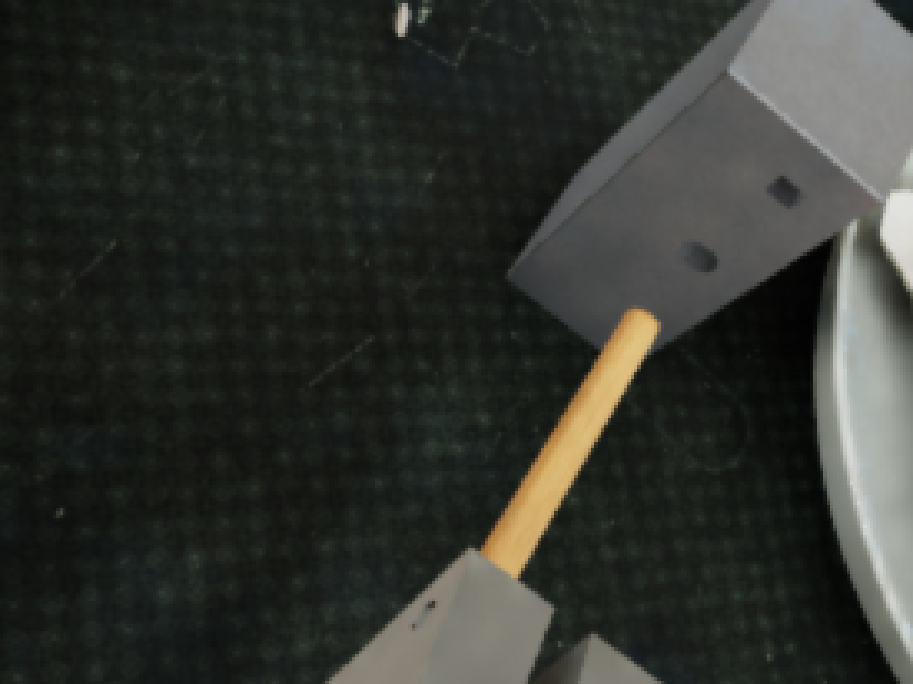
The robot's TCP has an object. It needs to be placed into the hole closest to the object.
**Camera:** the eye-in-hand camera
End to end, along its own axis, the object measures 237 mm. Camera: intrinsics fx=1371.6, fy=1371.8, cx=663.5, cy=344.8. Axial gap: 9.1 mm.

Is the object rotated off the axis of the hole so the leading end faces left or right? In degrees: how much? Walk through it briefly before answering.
Leading end at (644, 317)
30 mm back along its center line: (547, 481)
If it were straight, that would be at (545, 480)
The difference has a component of 2.1 px right
At about 7.47 px/mm, that's 2.1 / 7.47 = 0.3 mm
Its back end leans asin(0.3 / 30) = 1° that way, so its leading end points left
So: 1° left

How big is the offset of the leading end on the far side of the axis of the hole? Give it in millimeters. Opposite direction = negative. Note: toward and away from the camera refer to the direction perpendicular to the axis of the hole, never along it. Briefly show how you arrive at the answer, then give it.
Leading end at (644, 317), hole at (698, 257)
Gap along the axis ≈ 9.1 mm
Pushed straight in, it lands at (671, 273)
Its miss has a component of 27.2 px to the far side
Scale that way ≈ 3.85 px/mm
Offset = 27.2 / 3.85 = 7.1 mm
So: 7.1
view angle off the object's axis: 58°
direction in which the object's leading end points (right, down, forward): [0.43, -0.74, 0.52]
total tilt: 1°
